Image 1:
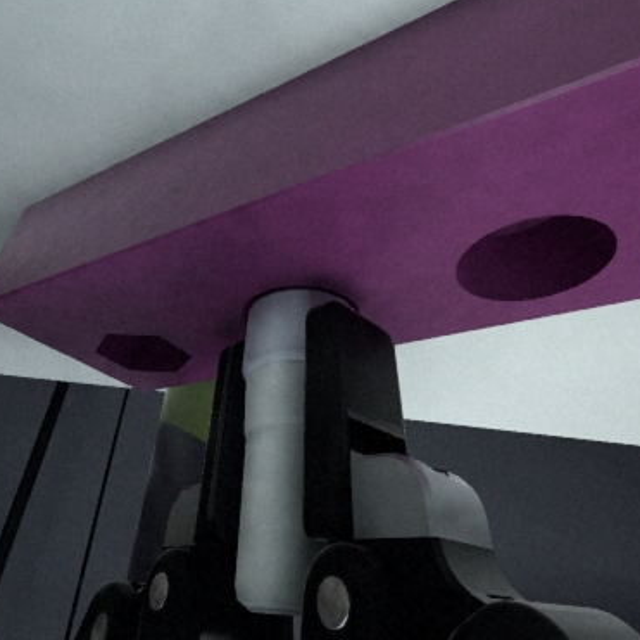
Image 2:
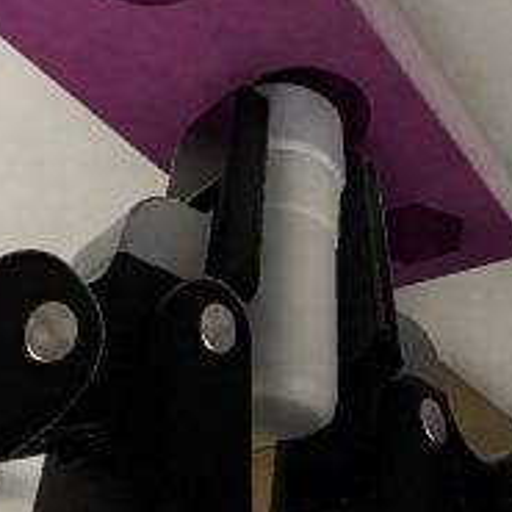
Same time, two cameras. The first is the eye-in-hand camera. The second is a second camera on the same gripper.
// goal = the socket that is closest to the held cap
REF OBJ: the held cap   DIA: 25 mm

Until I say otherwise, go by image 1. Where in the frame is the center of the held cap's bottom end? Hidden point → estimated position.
(302, 317)

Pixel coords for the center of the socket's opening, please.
(300, 317)

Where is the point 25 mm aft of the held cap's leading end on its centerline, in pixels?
(299, 432)

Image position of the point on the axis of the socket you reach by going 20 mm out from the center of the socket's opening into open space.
(299, 401)

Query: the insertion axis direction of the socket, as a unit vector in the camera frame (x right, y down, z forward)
[0.05, -0.76, 0.65]

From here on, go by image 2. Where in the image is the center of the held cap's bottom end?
(281, 125)

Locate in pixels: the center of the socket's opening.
(303, 116)

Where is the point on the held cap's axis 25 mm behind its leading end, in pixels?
(275, 235)

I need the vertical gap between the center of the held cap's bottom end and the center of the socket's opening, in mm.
2.5

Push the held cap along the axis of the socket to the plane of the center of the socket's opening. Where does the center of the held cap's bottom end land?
(281, 116)

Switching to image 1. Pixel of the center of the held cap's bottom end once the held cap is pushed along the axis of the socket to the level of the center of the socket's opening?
(302, 308)

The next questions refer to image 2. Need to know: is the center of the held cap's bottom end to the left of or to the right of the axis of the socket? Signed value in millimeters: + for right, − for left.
-4.6

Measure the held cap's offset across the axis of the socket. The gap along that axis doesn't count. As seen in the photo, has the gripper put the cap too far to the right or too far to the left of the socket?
It has put it too far to the left.

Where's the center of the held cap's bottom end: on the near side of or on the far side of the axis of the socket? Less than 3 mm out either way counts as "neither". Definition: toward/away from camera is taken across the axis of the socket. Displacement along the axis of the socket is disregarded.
neither
